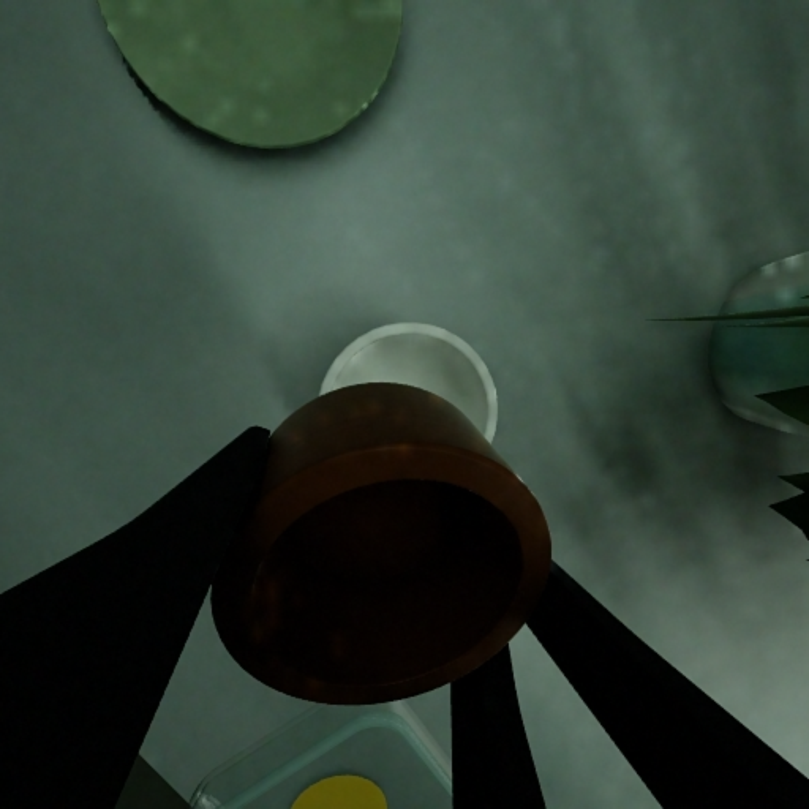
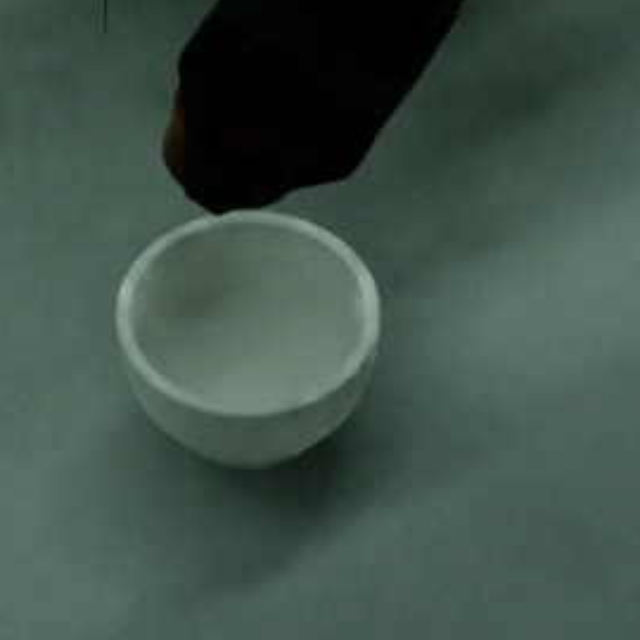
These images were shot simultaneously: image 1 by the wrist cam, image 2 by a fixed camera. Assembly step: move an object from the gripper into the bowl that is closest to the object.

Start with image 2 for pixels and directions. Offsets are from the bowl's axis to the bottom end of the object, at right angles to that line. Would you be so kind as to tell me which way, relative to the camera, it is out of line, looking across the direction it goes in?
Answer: Toward the camera
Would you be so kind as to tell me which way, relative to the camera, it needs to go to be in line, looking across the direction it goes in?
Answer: Away from the camera
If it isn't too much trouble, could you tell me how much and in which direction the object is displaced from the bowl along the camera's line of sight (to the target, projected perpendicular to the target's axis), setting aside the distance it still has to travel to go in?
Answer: 24.5 mm toward the camera
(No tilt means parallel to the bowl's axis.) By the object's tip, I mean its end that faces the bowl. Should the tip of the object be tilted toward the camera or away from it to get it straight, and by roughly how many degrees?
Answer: Away from the camera, 3°
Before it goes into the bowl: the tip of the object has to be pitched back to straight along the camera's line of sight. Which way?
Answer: Away from the lens
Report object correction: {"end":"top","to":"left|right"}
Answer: {"end":"top","to":"left"}
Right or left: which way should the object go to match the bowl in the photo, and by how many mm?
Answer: Right, 5.3 mm
